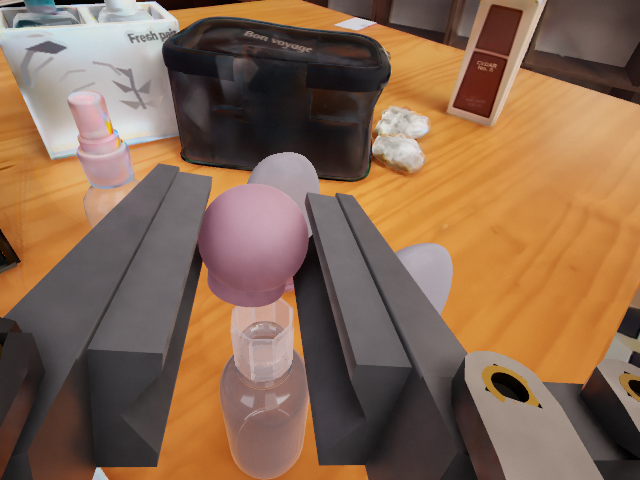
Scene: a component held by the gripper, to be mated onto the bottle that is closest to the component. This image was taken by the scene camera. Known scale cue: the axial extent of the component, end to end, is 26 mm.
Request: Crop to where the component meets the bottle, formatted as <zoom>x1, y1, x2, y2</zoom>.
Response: <zoom>110, 160, 360, 410</zoom>
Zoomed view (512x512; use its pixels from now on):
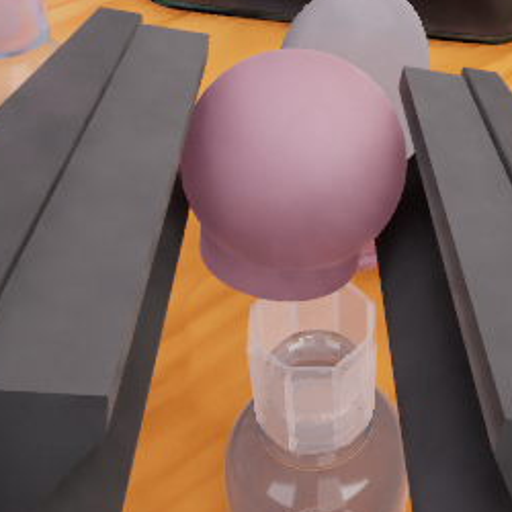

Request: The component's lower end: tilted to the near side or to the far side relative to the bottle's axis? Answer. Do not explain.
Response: near side

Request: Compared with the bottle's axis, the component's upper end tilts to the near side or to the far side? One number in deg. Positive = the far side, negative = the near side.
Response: 11

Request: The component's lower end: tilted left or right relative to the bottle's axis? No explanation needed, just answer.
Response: left

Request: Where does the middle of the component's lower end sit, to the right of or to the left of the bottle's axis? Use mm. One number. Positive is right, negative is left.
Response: -4

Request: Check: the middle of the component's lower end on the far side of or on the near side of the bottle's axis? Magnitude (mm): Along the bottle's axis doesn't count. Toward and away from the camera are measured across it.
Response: 1 mm to the near side
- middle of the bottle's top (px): (312, 320)
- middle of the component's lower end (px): (280, 250)
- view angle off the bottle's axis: 36°
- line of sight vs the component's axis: 53°
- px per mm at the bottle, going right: 7.3
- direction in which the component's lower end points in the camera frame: [-0.23, 0.85, 0.48]
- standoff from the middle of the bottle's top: 16 mm
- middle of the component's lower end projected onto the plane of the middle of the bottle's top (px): (286, 329)
